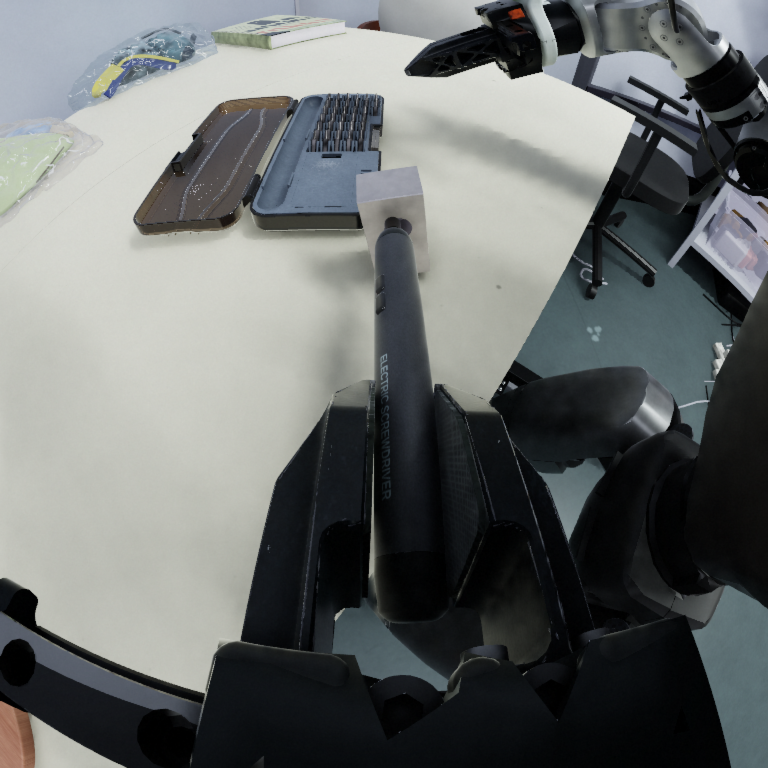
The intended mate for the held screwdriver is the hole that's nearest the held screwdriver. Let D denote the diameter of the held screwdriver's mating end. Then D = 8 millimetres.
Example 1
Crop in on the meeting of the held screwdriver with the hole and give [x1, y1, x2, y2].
[340, 190, 440, 290]
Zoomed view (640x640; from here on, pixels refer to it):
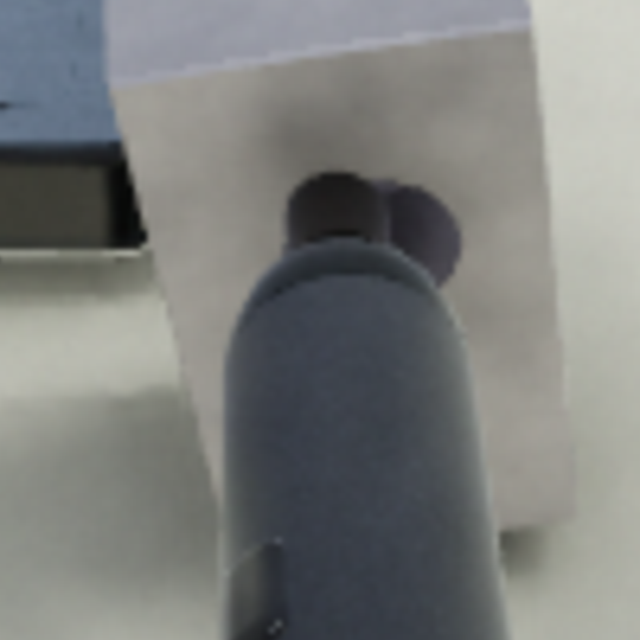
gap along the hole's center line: 1.8 mm
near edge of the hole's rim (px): (364, 181)
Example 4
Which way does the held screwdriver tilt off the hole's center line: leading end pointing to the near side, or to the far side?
far side
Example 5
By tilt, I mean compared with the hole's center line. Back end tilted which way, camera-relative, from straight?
Toward the camera.
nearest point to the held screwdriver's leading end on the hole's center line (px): (375, 265)
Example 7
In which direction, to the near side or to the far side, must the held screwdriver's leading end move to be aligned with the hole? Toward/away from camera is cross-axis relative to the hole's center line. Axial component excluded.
far side
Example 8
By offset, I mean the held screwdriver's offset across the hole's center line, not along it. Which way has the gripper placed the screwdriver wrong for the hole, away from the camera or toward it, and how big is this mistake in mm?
Toward the camera, 5.5 mm.
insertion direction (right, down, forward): [-0.06, -0.90, 0.44]
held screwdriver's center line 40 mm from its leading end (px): (356, 514)
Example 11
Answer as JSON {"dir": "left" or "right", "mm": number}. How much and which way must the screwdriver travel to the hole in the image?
{"dir": "right", "mm": 2.4}
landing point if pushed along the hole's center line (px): (334, 198)
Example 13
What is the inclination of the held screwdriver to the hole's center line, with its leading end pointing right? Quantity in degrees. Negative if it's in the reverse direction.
+1
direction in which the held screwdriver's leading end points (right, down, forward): [-0.01, -0.78, 0.63]
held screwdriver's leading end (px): (336, 214)
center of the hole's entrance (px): (372, 249)
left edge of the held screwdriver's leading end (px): (283, 219)
